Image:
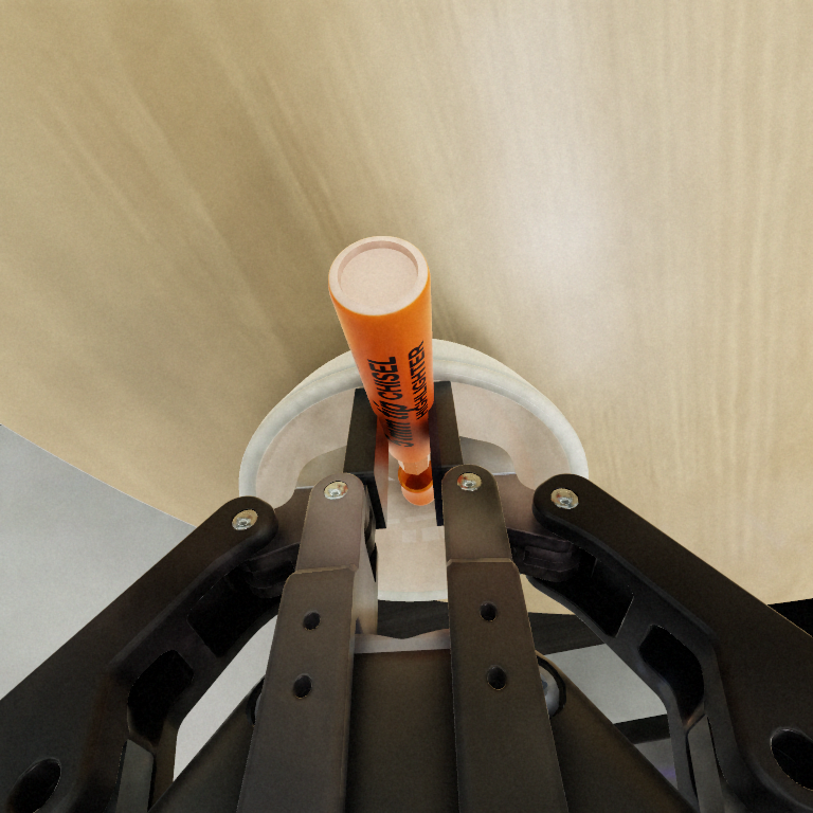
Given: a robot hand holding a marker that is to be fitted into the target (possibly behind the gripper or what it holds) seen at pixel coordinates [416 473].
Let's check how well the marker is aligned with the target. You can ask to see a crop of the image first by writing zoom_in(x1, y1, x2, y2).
zoom_in(340, 420, 450, 530)
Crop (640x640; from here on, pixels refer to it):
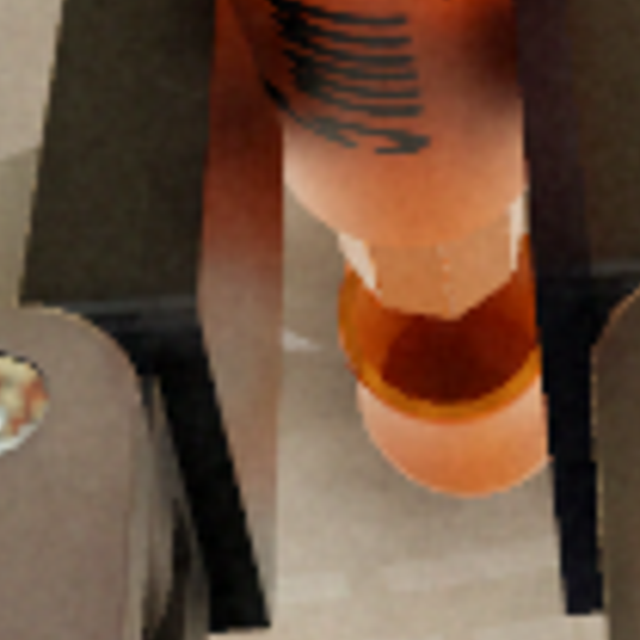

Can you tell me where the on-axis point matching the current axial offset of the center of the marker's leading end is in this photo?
(435, 255)

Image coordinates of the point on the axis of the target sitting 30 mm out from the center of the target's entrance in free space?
(422, 200)

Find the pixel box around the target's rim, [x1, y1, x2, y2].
[353, 218, 542, 403]

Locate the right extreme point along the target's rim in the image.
(543, 308)

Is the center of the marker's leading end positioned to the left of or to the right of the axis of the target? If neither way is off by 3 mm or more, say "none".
none

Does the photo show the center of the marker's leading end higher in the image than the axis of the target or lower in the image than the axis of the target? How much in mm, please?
2 mm higher

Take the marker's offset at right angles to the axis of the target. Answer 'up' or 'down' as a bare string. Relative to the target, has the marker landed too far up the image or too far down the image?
up

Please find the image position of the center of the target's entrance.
(447, 310)

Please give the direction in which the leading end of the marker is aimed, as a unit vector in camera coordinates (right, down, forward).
[0.07, 0.39, 0.92]

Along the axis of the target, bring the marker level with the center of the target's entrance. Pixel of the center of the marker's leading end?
(445, 286)

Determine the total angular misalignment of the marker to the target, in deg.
0.4
